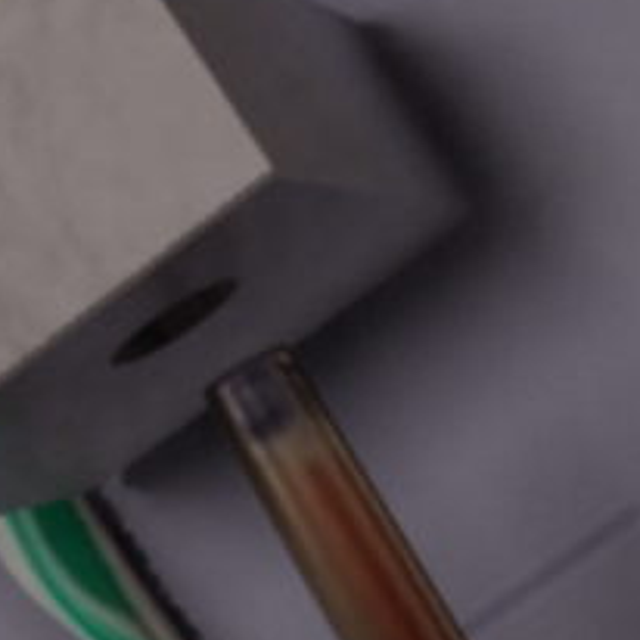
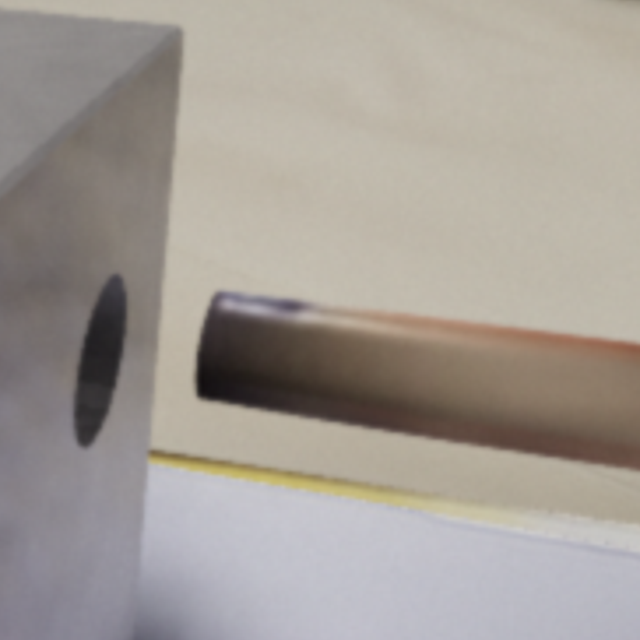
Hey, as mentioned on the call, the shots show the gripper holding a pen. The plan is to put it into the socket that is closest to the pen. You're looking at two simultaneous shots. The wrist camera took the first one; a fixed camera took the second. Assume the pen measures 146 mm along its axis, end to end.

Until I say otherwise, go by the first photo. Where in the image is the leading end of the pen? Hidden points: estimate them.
(243, 369)
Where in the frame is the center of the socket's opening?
(174, 322)
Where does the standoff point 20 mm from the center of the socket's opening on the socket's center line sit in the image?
(286, 499)
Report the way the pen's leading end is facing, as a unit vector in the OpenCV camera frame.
[-0.51, -0.84, 0.20]
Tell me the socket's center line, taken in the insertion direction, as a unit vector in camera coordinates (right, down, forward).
[-0.54, -0.82, 0.18]
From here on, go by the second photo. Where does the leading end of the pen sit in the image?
(208, 344)
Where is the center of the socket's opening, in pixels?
(101, 361)
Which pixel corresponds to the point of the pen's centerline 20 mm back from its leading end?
(466, 381)
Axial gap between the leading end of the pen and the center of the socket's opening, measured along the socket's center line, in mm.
7.8 mm
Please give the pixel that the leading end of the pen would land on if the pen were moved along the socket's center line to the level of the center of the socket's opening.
(115, 329)
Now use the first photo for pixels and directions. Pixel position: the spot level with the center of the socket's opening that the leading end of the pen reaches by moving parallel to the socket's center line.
(199, 300)
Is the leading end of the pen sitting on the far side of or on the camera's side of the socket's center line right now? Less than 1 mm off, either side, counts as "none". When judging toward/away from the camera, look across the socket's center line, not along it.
Camera's side
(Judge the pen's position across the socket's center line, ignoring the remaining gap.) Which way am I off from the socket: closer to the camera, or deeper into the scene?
Closer to the camera.
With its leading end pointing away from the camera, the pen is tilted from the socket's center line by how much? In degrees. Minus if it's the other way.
1
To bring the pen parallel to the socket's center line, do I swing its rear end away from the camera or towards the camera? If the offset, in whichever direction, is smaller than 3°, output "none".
none
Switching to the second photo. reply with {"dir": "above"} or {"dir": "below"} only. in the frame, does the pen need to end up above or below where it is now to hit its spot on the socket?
{"dir": "below"}
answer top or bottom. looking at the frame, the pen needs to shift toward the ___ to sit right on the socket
bottom
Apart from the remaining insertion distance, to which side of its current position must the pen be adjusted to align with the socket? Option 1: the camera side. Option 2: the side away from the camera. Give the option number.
1
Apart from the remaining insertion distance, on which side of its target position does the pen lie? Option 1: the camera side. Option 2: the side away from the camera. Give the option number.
2
